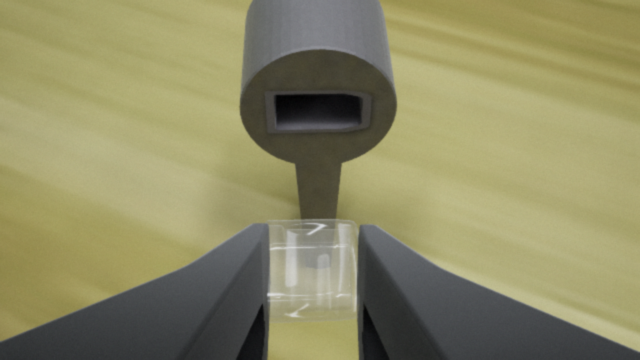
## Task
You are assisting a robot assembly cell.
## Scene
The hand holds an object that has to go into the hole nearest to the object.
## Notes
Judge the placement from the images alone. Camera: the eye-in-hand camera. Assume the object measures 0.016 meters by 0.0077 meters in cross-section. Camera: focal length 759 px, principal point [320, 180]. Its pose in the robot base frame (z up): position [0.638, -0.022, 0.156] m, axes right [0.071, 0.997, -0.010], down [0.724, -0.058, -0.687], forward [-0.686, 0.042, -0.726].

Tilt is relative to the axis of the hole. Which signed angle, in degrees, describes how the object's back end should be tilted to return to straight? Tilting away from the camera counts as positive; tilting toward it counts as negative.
-5.6°

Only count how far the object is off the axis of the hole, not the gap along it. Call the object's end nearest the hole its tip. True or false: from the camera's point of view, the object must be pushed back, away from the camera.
True

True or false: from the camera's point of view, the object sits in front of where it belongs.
True

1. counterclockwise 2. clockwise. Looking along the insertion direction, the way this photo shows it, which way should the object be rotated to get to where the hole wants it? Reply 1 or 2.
2

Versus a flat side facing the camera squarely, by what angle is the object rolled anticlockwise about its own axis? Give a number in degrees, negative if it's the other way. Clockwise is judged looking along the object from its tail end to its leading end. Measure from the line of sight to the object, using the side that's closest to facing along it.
2.0

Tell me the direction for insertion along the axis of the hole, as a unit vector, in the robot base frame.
[-1.00, 0.04, 0.00]

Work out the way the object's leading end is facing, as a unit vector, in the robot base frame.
[-0.99, 0.06, 0.10]

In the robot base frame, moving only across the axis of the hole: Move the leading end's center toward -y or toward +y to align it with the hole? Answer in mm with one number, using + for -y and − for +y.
-2.0

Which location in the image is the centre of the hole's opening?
[318, 112]

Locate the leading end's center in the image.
[311, 228]

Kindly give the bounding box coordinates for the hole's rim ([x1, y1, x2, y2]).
[273, 93, 362, 129]

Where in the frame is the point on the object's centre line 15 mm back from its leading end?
[312, 304]

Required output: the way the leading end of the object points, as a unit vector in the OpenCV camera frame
[-0.01, -0.79, 0.61]

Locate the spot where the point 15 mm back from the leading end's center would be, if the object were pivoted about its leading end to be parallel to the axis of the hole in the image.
[313, 300]

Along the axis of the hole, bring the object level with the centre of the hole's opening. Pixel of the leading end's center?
[308, 109]

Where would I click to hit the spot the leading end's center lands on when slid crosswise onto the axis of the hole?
[323, 230]
